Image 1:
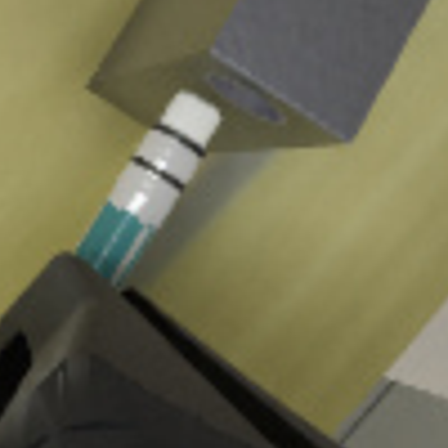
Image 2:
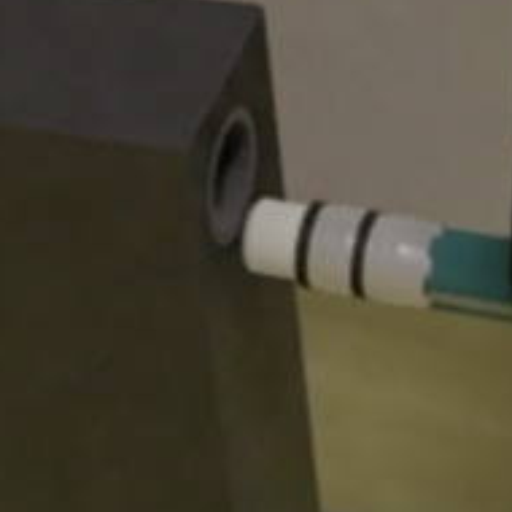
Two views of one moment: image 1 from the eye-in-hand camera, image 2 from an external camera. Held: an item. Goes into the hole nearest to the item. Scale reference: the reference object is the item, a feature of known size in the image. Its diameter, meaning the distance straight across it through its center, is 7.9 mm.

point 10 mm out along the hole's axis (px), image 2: [338, 191]
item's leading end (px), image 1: [201, 102]
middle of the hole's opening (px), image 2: [232, 176]

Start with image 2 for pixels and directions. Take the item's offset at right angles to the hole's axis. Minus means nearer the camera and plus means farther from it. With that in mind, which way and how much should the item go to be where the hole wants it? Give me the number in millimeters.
+1.3 mm

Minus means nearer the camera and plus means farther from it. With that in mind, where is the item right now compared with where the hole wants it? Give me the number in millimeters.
-1.3 mm
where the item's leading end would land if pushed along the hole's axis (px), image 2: [220, 229]
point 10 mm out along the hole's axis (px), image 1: [206, 164]

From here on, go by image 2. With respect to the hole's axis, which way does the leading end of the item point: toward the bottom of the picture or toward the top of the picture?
up
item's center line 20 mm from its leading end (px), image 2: [467, 272]
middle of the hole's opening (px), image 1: [245, 98]
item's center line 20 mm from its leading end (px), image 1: [120, 234]
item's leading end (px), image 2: [252, 233]
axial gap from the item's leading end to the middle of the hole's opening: 3.0 mm
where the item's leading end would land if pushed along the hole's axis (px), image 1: [212, 83]
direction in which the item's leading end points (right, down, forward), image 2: [-0.96, -0.18, 0.21]
